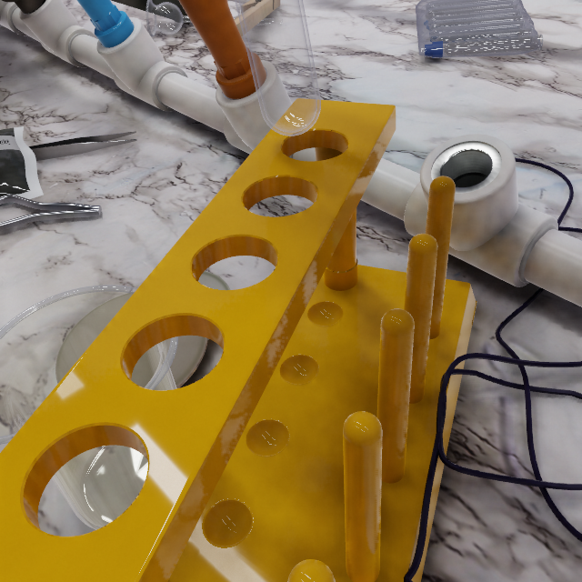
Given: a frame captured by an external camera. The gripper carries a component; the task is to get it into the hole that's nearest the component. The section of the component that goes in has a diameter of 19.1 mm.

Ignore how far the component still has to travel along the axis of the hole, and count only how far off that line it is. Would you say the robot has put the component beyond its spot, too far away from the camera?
Yes
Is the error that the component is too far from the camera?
Yes
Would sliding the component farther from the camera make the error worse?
Yes
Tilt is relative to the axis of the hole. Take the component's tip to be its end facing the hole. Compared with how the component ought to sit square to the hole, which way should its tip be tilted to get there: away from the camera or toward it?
Away from the camera
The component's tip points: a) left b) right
b
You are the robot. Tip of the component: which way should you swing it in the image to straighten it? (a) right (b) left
b
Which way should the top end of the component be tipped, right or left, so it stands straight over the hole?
It should be tipped right.
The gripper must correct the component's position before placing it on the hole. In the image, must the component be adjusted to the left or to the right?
To the right
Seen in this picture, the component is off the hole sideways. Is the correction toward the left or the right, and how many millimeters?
Toward the right, 6 mm
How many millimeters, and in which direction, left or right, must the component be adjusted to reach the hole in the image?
6 mm, right
